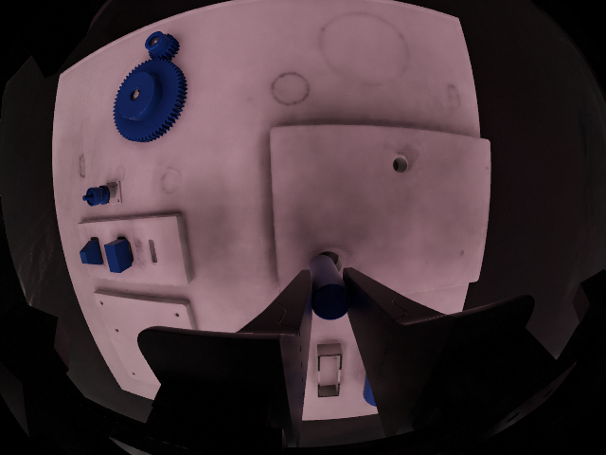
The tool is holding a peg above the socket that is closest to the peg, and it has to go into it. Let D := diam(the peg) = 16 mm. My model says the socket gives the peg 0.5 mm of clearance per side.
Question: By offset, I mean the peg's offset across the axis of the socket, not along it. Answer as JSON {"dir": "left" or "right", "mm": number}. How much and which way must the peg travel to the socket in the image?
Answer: {"dir": "right", "mm": 4.0}

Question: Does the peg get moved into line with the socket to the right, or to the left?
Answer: right

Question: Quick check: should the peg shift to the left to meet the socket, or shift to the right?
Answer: It should shift to the right.

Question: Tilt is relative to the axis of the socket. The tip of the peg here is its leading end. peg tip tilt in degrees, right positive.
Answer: -2

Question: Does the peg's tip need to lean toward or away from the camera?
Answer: It needs to lean toward the camera.

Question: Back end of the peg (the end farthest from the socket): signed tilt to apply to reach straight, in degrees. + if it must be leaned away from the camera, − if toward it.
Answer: 6°
